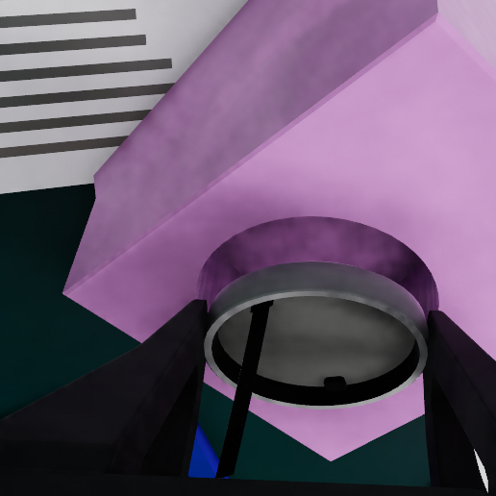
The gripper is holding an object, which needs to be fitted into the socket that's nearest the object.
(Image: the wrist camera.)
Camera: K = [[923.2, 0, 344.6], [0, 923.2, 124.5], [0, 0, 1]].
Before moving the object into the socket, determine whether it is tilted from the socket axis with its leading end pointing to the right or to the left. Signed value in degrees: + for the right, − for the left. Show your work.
Leading end at (317, 318)
30 mm back along its center line: (311, 450)
If it were straight, that would be at (309, 440)
The difference has a component of 2.6 px to the right
At about 5.16 px/mm, that's 2.6 / 5.16 = 0.5 mm
Its back end leans asin(0.5 / 30) = 1° that way, so its leading end points to the left
So: -1

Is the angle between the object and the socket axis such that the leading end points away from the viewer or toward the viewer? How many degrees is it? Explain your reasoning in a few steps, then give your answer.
If it were straight, the object would be seen about 50° from end-on
It's seen about 57° from end-on
Its back end leans 57 - 50 = 7° away from the viewer, so its leading end points toward the viewer
So: Toward, 7 degrees

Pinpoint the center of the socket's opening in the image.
(317, 304)

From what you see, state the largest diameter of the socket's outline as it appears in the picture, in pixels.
244 px

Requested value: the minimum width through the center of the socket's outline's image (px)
163 px

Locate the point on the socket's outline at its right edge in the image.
(438, 312)

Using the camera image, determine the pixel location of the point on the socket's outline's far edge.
(312, 380)

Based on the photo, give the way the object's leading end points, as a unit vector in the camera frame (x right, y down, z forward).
[0.02, -0.71, 0.70]

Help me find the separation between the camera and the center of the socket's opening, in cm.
20.8 cm

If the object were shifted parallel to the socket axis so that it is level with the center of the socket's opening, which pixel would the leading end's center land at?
(318, 305)
